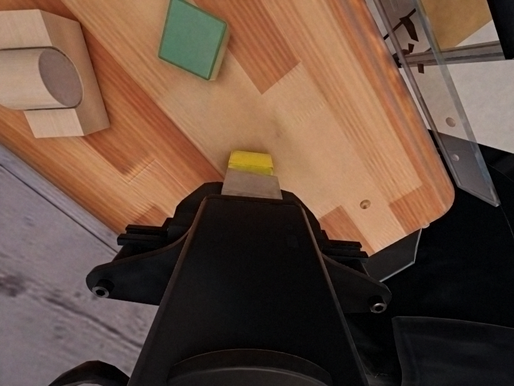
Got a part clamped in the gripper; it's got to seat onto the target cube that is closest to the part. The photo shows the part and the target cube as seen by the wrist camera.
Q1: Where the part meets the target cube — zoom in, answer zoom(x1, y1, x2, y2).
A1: zoom(200, 130, 310, 240)
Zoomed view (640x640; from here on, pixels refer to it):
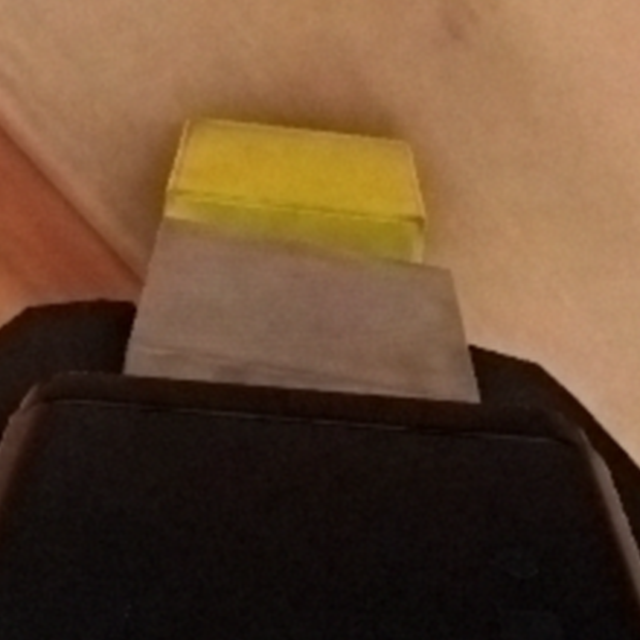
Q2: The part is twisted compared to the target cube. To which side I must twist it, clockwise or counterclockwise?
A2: Counterclockwise
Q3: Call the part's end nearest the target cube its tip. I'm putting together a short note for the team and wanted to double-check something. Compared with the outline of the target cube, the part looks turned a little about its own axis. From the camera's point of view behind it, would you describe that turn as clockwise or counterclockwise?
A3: Clockwise
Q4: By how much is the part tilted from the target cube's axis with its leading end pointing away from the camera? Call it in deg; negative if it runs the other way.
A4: -1
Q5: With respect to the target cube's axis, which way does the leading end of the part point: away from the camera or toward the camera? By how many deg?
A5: toward, 1 degree
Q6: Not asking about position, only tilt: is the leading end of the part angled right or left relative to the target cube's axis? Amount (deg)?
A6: 0 degrees
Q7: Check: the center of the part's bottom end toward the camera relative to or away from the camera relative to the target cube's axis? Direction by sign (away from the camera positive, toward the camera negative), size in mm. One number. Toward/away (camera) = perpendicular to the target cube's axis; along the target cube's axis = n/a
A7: 0
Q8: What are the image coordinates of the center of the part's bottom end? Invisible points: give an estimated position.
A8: (282, 365)
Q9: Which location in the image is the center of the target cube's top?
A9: (284, 323)
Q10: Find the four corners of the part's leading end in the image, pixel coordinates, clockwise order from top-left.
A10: (163, 211), (452, 265), (389, 503), (124, 458)
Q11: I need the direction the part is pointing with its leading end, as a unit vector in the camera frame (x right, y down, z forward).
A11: [-0.01, -0.46, 0.89]
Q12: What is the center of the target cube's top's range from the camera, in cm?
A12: 15.5 cm
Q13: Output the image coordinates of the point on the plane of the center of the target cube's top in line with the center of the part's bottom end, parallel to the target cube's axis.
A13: (284, 320)
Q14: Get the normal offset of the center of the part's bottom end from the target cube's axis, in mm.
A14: 0 mm
